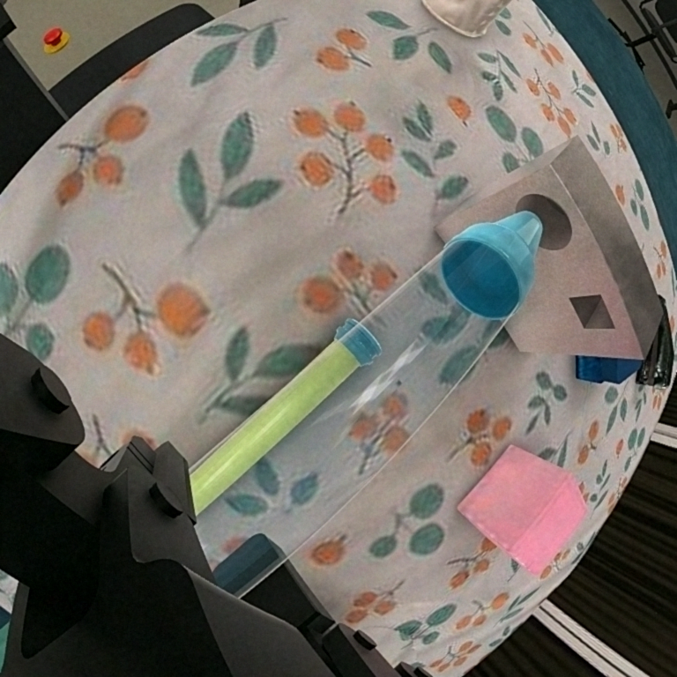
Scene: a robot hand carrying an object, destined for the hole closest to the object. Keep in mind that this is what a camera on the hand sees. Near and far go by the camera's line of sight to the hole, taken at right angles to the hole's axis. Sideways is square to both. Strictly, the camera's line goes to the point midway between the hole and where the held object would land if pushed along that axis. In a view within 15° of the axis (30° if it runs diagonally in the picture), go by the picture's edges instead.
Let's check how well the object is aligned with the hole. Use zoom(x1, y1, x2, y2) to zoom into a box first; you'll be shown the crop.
zoom(317, 80, 677, 440)
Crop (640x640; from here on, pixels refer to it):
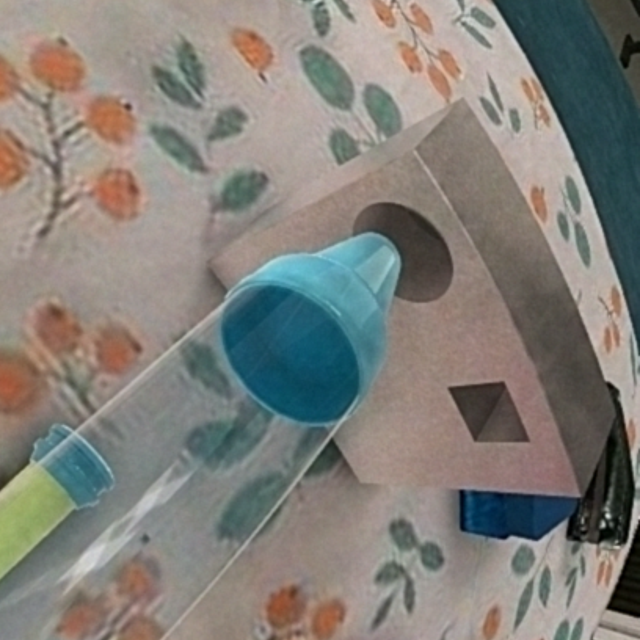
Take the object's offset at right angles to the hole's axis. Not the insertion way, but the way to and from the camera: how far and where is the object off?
15.1 mm too close to the camera
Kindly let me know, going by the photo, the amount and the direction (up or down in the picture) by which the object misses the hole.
Up, 4.2 mm
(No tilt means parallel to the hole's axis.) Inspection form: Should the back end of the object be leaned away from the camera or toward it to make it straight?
The back end should be leaned 12° away from the camera.
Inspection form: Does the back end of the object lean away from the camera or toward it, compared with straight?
The back end leans 12° toward the camera.
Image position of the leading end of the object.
(376, 256)
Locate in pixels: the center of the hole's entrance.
(401, 254)
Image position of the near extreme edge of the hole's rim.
(429, 221)
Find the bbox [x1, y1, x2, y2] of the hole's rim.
[352, 202, 453, 302]
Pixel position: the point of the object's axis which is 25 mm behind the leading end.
(334, 305)
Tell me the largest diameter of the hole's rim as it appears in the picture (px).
117
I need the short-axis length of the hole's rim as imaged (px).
80
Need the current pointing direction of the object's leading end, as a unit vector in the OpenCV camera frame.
[0.71, -0.61, 0.36]
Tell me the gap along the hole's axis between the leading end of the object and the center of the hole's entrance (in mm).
22.9
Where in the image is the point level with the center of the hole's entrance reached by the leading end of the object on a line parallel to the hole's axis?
(415, 211)
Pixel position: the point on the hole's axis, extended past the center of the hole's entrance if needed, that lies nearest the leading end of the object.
(362, 300)
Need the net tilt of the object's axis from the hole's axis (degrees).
12
